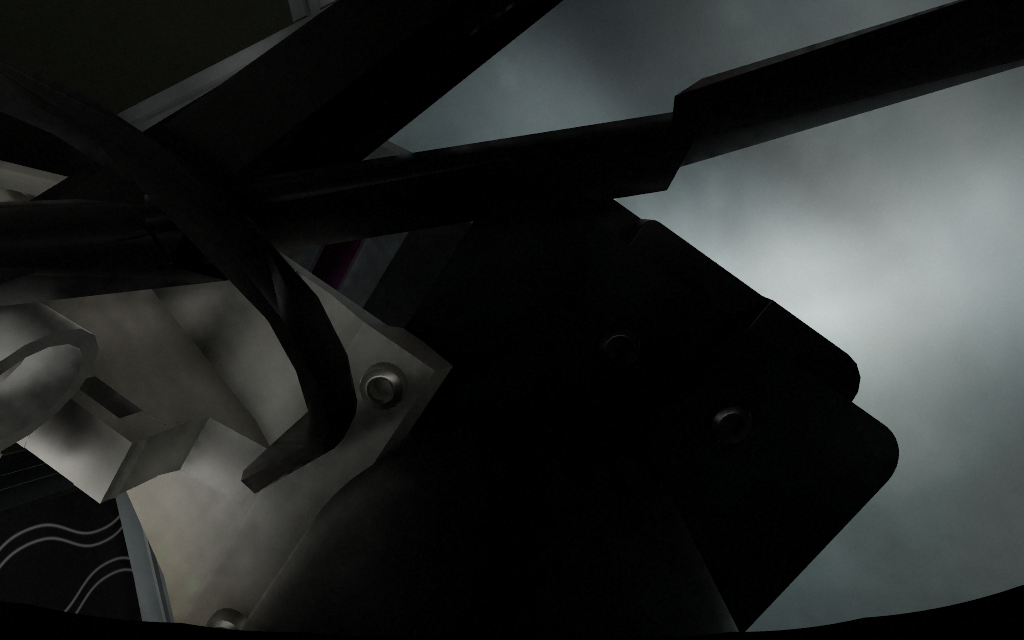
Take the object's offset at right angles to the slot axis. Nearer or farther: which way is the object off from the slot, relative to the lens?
Nearer

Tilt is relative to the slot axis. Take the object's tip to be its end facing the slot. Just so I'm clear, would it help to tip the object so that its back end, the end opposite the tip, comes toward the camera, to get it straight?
Yes

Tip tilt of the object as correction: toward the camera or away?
As correction, the tip should be tilted 4° away from the camera.

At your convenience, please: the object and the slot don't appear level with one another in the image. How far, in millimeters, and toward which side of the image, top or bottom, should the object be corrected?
Toward the bottom, 15.0 mm
